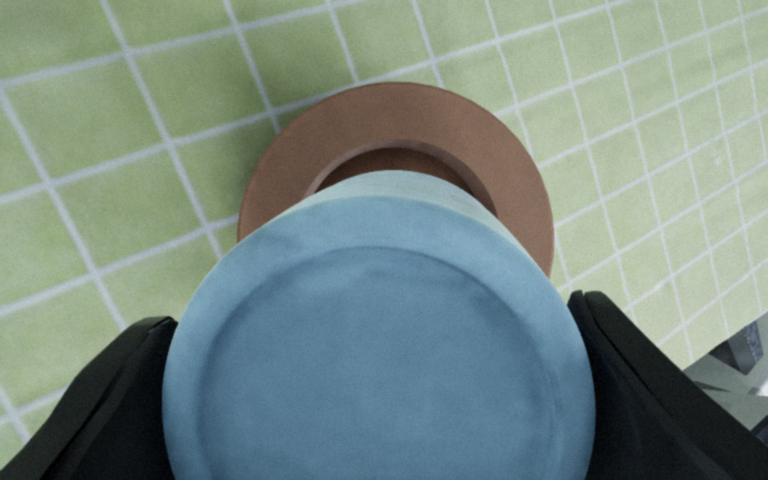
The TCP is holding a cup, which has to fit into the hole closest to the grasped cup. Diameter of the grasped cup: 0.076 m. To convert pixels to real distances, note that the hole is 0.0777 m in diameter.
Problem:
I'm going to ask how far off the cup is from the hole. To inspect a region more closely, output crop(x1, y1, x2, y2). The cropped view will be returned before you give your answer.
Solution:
crop(160, 0, 590, 430)
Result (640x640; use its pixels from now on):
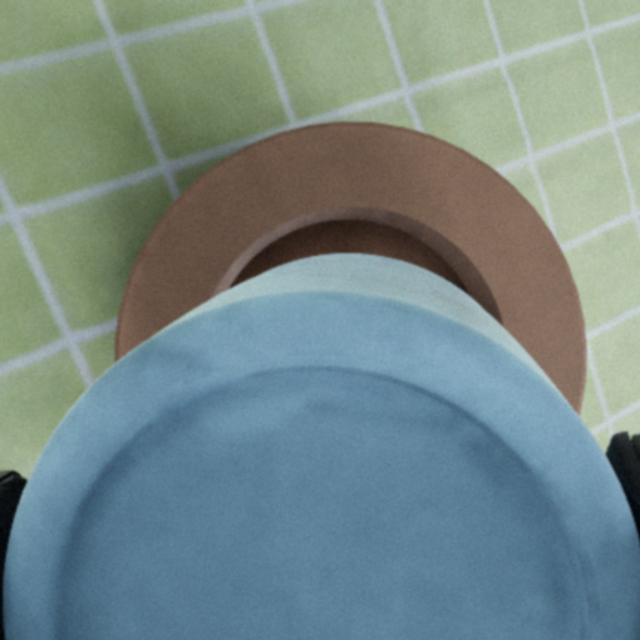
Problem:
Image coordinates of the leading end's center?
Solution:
(346, 443)
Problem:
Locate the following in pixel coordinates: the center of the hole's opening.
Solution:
(353, 363)
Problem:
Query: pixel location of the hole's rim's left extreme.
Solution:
(197, 363)
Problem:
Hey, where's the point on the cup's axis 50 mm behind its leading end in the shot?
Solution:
(333, 517)
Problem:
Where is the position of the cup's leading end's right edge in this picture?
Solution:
(538, 445)
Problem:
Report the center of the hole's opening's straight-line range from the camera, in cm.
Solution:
17.6 cm
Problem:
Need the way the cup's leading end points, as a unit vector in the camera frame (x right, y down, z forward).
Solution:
[0.05, -0.07, 1.00]
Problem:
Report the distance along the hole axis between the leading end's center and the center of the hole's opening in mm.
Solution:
Hard to tell from nearly end-on: roughly 28 to 46 mm. A side view would settle it.
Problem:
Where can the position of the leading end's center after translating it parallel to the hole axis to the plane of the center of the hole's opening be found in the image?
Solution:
(339, 416)
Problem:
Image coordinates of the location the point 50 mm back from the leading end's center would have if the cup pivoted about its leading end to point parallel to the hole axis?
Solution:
(366, 517)
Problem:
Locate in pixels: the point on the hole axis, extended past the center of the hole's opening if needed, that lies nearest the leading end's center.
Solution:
(364, 377)
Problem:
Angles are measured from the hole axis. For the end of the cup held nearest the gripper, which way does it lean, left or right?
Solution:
left
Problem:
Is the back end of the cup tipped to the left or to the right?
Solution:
left
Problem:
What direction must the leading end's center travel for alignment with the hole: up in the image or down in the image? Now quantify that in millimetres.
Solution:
up, 13.3 mm
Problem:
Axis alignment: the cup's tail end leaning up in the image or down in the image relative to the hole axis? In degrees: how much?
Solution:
0°
